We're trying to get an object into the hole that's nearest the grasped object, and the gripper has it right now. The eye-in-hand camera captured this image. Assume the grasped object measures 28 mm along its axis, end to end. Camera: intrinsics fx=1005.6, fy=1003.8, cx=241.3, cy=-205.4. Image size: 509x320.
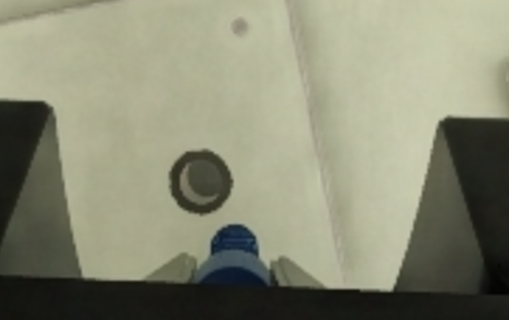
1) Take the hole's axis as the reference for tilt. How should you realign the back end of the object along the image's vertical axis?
Tilt it up
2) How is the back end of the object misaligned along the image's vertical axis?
Tilted down
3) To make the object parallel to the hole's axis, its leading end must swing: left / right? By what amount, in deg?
right, 6°
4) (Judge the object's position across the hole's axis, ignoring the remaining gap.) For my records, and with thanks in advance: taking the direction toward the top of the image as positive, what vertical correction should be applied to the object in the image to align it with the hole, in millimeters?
+6.4 mm
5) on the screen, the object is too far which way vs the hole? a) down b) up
a
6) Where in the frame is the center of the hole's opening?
(200, 181)
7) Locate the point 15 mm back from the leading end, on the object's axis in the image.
(233, 280)
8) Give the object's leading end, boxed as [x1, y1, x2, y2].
[210, 223, 258, 273]
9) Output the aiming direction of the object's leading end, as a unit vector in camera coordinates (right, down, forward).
[0.00, 0.11, 0.99]
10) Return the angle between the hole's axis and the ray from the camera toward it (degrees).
12°
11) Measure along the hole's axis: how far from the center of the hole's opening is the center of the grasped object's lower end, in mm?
Hard to tell when looking along the axis: roughly 22 to 45 mm. A look from the side would help.
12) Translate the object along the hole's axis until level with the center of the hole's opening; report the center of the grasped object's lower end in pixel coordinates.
(252, 216)
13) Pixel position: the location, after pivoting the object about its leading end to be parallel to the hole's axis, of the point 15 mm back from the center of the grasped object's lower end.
(223, 267)
